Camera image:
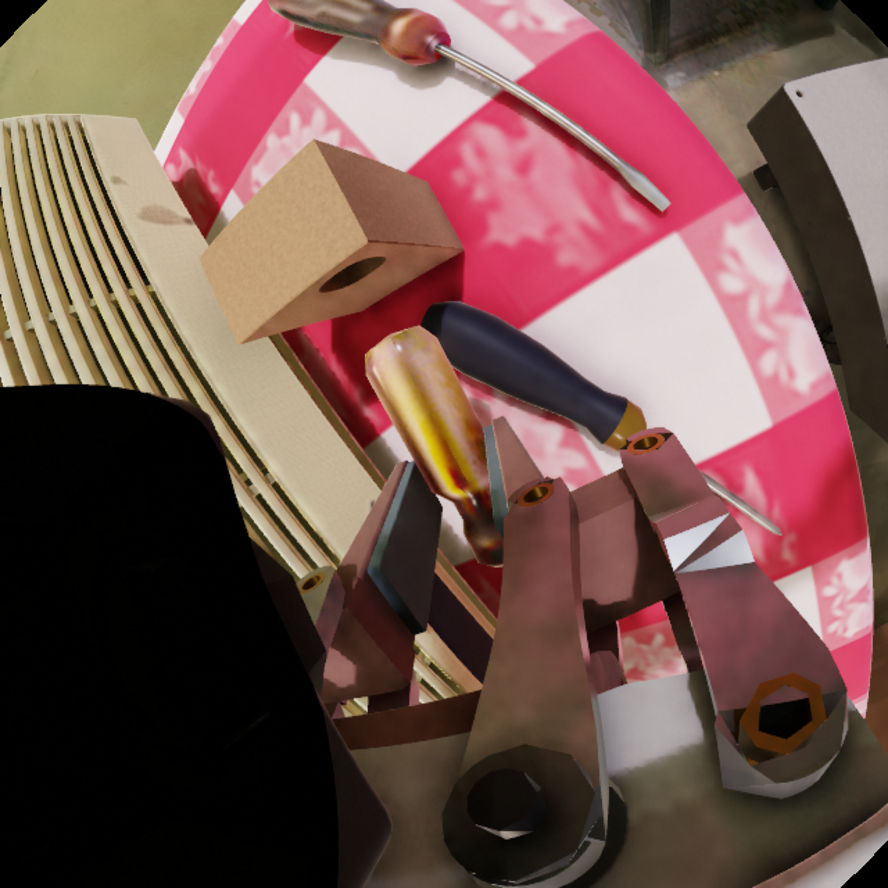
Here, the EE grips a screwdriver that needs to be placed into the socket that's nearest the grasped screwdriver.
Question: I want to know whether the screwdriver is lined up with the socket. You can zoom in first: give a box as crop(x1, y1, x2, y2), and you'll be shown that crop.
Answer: crop(180, 190, 620, 630)
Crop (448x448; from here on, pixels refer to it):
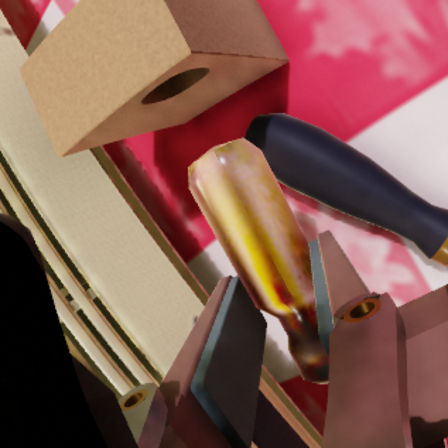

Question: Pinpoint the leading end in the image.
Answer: (213, 147)

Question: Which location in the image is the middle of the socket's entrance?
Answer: (175, 86)

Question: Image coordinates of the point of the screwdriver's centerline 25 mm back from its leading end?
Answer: (252, 219)

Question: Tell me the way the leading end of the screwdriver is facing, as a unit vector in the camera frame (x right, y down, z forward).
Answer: [-0.47, -0.86, -0.20]

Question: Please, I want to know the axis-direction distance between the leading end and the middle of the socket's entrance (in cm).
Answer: 2.5

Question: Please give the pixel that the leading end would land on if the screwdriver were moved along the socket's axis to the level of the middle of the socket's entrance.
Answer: (175, 74)

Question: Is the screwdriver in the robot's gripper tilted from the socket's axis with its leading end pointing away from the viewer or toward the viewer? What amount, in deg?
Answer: 1° away

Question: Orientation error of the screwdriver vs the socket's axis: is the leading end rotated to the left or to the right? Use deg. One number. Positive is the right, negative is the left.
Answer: -1

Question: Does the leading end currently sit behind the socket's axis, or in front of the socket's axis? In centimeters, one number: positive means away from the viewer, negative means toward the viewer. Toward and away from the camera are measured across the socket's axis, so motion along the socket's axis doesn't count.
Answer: -1.3

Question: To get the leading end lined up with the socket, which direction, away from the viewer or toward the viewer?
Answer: Away
